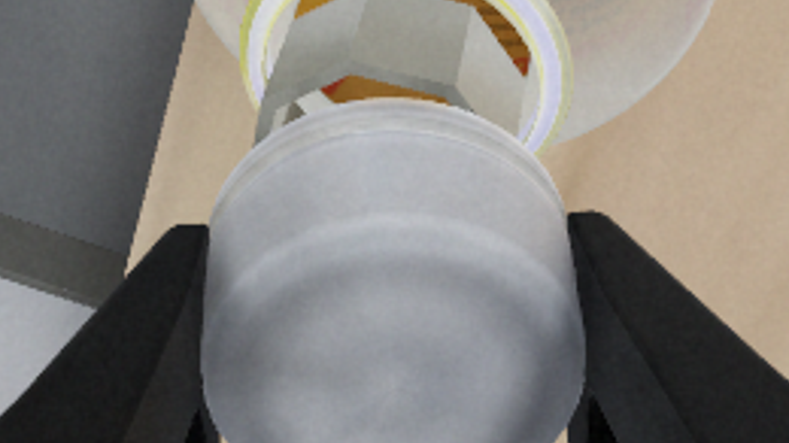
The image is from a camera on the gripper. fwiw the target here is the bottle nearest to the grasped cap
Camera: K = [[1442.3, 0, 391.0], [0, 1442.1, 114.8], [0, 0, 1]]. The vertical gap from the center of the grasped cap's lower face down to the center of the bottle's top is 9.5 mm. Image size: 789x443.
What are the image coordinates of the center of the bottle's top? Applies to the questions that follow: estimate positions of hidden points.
(377, 172)

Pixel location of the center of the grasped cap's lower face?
(388, 252)

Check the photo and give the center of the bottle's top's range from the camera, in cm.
12.6 cm

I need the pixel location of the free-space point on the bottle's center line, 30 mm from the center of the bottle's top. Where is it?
(307, 437)

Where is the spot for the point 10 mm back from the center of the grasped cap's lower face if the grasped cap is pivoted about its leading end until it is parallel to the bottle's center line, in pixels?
(367, 340)

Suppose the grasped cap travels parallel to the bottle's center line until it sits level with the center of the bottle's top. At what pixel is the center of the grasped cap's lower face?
(405, 179)

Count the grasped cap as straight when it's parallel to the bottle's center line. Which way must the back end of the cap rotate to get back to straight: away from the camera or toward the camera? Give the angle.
Away from the camera, 7.7°

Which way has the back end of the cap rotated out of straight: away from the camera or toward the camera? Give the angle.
Toward the camera, 7.7°

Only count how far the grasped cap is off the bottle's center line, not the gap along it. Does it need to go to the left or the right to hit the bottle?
left

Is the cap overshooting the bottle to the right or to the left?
right

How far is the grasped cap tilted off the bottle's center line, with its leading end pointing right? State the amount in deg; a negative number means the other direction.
-9.7

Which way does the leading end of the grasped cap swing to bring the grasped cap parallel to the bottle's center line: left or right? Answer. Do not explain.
Right
